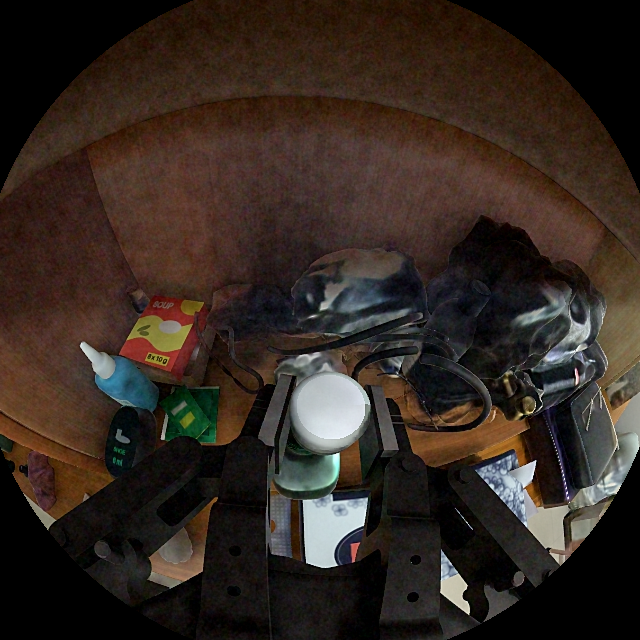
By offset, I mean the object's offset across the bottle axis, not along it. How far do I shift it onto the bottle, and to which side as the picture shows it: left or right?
9 mm to the left
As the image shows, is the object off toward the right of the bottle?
Yes
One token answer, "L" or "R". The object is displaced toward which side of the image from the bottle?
R
